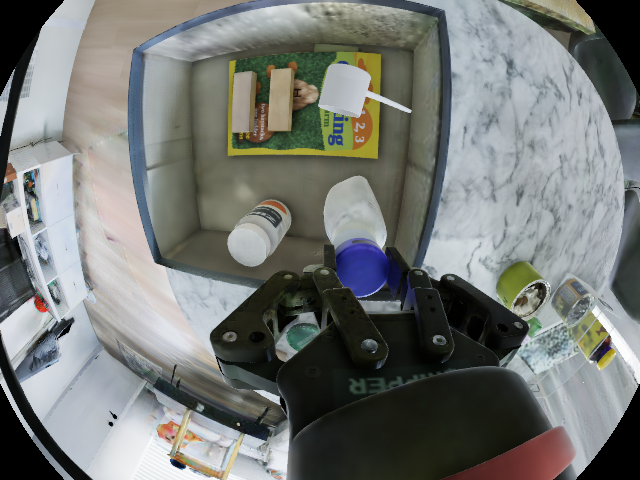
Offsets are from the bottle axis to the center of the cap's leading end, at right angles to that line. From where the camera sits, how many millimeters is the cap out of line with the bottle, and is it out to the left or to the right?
2.3 mm, to the right

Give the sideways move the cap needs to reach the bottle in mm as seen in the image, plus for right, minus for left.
-2.3 mm

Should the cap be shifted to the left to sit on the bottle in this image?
Yes

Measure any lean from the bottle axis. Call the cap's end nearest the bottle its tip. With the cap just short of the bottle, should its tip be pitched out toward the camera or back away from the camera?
Out toward the camera

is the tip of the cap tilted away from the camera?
yes

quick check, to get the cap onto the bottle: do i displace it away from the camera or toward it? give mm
toward the camera, 2.1 mm

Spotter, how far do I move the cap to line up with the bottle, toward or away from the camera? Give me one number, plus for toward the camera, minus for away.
+2.1 mm

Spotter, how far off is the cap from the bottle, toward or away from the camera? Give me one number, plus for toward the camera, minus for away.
-2.1 mm

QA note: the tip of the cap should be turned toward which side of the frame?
Right

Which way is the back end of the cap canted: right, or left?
It's canted right.

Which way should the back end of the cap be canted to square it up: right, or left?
It should be canted left.
